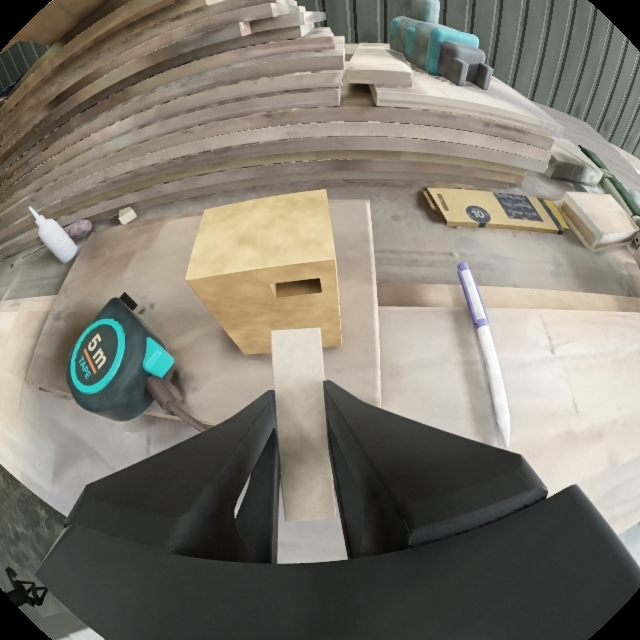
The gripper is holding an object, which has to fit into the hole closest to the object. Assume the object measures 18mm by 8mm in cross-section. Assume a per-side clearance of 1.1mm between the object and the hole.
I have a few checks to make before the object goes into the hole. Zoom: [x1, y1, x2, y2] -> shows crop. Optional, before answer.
[150, 210, 460, 520]
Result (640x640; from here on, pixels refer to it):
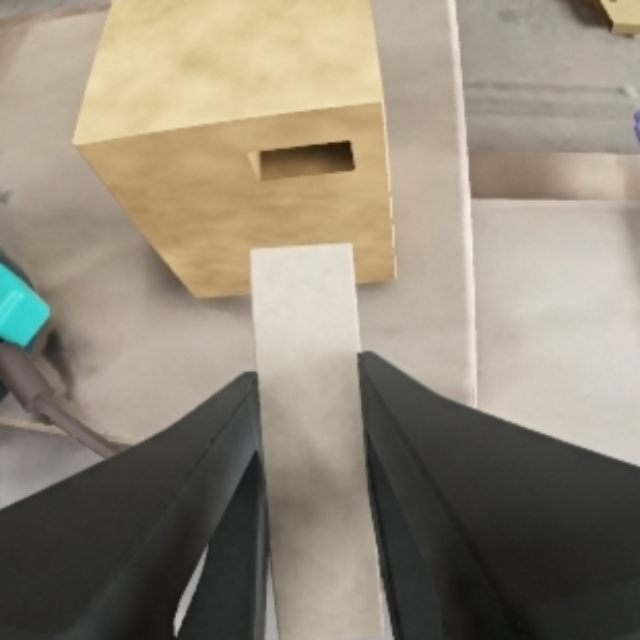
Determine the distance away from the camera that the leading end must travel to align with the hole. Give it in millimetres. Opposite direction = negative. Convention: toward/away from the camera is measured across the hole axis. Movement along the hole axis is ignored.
-0.2
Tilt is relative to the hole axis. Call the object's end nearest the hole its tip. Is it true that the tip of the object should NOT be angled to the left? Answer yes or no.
yes
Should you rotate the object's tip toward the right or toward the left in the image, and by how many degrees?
Toward the right, 1.6°
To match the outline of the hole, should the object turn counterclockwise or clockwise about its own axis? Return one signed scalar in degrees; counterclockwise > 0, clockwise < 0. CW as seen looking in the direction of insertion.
7.3
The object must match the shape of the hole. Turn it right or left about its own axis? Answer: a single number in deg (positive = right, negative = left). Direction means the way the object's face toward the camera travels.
-7.3
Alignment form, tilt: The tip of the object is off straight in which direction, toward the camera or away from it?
The tip is off straight by 13.3° toward the camera.
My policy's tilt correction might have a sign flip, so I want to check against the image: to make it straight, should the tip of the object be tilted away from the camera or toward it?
The tip should be tilted away from the camera.
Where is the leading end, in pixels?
(300, 250)
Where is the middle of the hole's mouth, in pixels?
(302, 161)
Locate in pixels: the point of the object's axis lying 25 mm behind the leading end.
(310, 390)
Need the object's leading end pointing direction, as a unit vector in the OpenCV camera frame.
[-0.08, -0.96, 0.28]
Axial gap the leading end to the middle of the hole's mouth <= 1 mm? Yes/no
no
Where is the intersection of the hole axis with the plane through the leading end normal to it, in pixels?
(305, 250)
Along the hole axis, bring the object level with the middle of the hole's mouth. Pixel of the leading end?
(298, 162)
